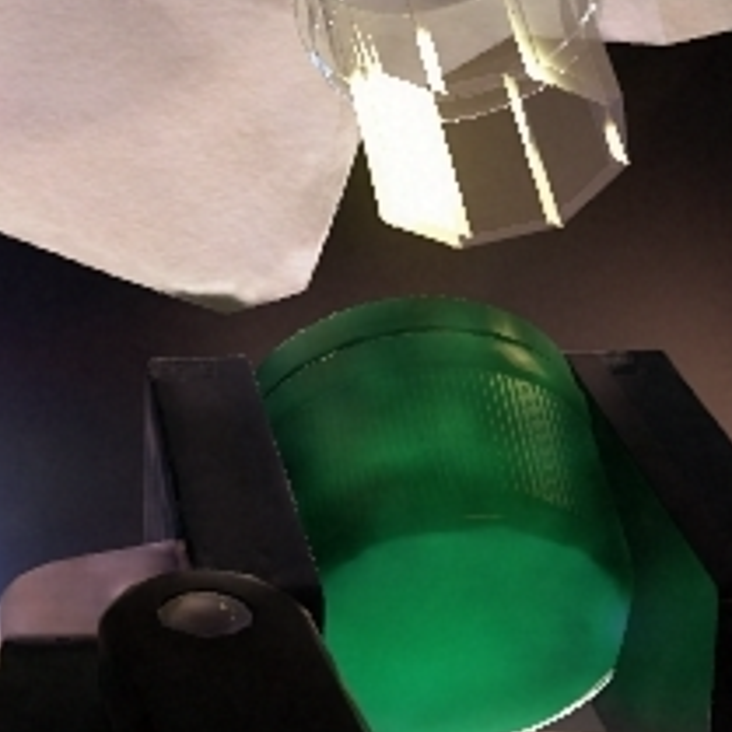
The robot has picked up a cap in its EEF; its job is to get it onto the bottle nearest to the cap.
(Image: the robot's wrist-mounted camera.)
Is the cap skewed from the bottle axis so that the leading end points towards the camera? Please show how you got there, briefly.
If it were straight, the cap would be seen about 55° from end-on
It's seen about 46° from end-on
Its rear end leans 55 - 46 = 9° towards the camera, so its leading end points away from the camera
Final answer: No
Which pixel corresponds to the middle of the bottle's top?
(498, 160)
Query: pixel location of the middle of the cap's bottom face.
(402, 422)
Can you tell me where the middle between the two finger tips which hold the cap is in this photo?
(394, 472)
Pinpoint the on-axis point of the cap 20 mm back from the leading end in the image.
(449, 634)
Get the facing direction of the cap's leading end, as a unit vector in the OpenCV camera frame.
[0.02, -0.65, 0.76]
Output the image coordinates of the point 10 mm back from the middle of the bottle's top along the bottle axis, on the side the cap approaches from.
(526, 255)
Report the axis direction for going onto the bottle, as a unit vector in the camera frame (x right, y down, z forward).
[-0.03, -0.76, 0.65]
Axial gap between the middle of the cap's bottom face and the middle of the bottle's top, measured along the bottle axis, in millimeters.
22.3 mm
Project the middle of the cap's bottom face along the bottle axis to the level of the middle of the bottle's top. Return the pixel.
(351, 199)
